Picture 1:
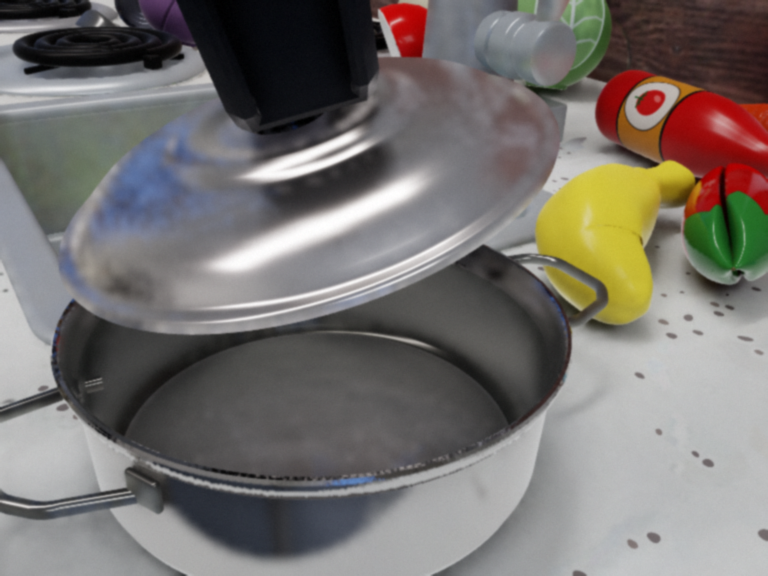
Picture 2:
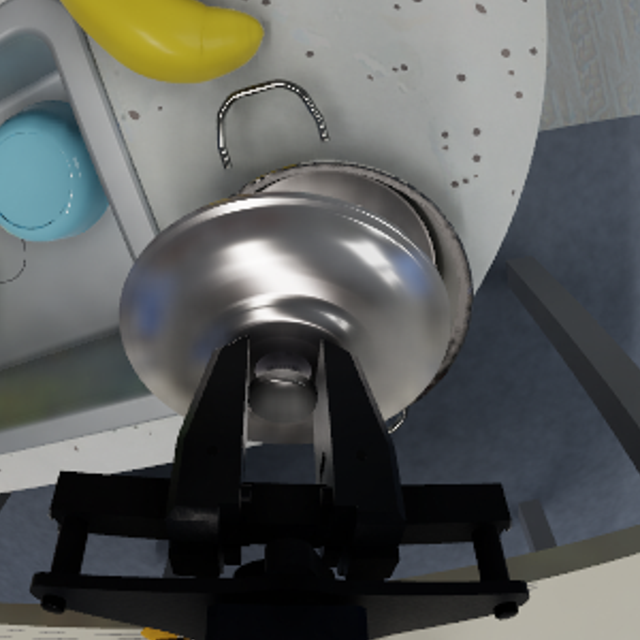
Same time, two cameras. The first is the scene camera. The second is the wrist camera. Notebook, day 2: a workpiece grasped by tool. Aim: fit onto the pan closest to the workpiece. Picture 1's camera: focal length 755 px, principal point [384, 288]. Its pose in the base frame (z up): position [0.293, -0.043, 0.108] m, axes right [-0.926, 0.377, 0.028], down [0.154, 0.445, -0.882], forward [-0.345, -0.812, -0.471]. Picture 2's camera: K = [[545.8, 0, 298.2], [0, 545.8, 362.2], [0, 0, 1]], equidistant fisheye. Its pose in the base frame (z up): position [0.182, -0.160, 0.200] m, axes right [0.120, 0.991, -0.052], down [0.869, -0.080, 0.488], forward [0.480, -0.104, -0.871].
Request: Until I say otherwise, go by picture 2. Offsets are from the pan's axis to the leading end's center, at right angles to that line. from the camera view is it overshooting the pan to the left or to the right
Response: to the left
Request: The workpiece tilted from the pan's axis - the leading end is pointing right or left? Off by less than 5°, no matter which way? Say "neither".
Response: neither
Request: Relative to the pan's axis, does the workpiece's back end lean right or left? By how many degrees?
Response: Right, 4°
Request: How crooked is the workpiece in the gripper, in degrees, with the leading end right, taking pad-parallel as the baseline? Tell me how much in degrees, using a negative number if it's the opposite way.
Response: 1
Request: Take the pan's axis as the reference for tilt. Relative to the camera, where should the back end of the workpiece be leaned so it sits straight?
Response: Toward the camera
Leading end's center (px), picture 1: [306, 175]
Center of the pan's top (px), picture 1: [319, 308]
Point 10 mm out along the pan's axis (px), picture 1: [318, 262]
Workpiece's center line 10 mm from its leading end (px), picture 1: [291, 129]
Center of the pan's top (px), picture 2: [327, 310]
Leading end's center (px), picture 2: [284, 340]
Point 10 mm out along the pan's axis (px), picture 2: [327, 322]
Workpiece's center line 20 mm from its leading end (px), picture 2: [282, 390]
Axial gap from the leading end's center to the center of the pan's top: 23.0 mm
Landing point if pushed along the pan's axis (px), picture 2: [289, 308]
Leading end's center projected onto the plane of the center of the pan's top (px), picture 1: [308, 279]
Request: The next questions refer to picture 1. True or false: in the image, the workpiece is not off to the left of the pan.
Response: False
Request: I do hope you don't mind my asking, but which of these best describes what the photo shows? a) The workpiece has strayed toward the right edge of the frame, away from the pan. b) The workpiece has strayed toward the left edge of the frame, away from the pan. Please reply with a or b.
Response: b
